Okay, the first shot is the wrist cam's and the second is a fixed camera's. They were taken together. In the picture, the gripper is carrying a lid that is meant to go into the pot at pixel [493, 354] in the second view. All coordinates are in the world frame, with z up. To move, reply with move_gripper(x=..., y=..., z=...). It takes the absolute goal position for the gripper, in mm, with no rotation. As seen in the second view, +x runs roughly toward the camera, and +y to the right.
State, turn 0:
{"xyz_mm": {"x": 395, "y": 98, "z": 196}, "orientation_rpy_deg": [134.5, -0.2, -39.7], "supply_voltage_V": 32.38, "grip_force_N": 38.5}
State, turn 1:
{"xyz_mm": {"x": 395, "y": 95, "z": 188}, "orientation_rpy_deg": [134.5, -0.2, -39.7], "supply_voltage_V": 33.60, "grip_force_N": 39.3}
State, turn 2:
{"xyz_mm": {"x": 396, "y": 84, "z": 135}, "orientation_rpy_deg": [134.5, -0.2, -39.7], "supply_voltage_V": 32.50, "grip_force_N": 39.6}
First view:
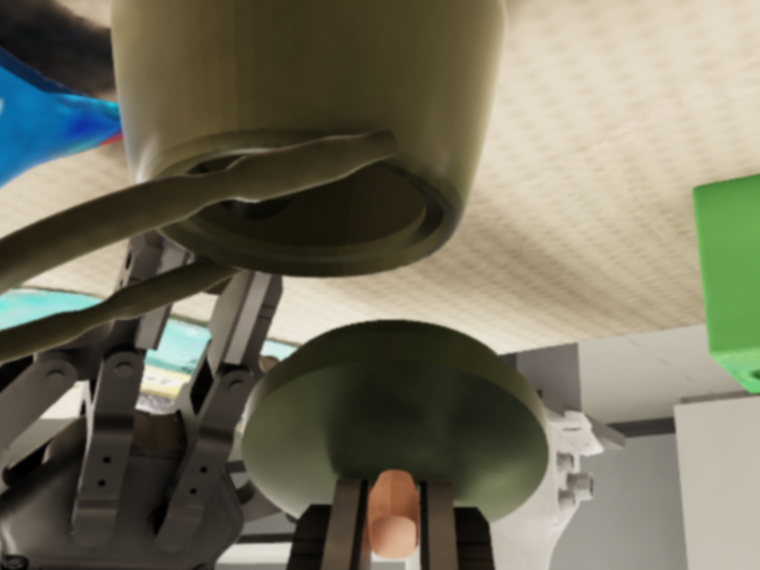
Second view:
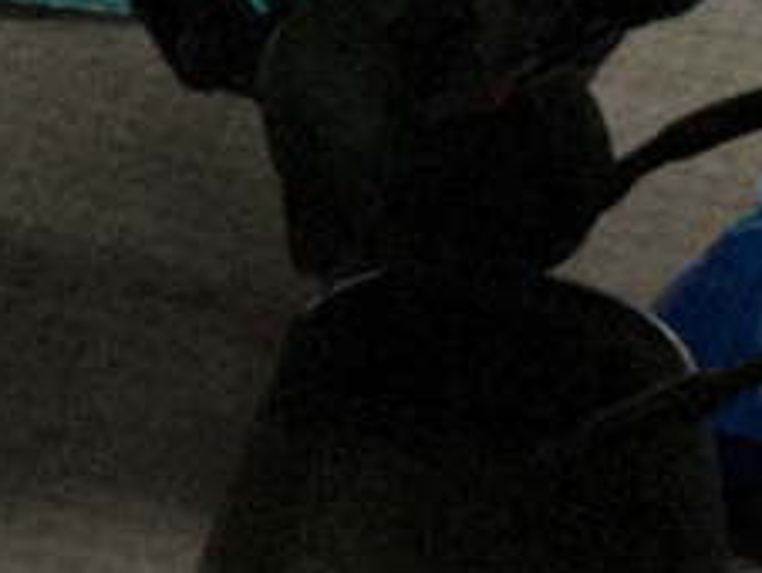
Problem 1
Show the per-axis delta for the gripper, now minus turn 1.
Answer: {"x": 1, "y": -11, "z": -53}

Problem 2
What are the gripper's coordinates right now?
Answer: {"x": 396, "y": 84, "z": 135}

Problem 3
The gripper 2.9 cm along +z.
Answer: move_gripper(x=396, y=84, z=164)
